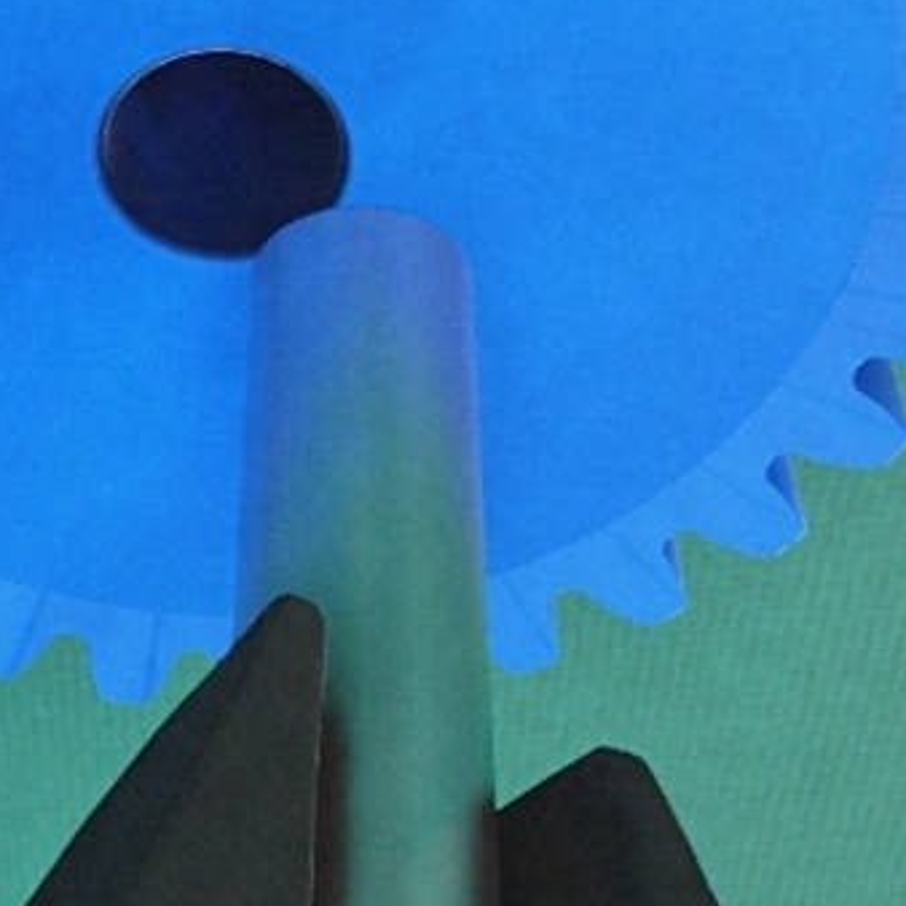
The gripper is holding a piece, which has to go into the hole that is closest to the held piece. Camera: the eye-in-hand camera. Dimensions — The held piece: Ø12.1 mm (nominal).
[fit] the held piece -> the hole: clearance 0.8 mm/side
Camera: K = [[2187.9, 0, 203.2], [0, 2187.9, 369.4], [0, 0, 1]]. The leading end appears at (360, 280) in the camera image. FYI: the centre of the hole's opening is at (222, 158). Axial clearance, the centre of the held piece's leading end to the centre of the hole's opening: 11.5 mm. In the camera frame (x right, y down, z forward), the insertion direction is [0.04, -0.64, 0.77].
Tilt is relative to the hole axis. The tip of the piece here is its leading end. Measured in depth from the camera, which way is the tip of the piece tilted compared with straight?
Toward the camera

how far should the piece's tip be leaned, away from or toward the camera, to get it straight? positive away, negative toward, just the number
+9°

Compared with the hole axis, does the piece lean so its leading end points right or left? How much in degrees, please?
0°

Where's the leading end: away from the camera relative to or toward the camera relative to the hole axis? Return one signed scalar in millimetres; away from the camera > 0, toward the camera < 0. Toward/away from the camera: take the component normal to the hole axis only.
0.0

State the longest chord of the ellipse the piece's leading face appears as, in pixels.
223

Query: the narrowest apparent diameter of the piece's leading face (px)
152

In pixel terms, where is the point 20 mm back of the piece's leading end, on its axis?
(360, 582)

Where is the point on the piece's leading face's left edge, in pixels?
(248, 277)

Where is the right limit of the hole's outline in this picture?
(343, 161)

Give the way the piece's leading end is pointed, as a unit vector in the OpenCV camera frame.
[0.05, -0.76, 0.65]

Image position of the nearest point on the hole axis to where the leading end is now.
(215, 277)

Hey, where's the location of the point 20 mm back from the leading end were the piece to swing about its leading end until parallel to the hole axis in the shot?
(365, 537)

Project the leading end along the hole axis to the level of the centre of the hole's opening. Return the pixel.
(358, 161)
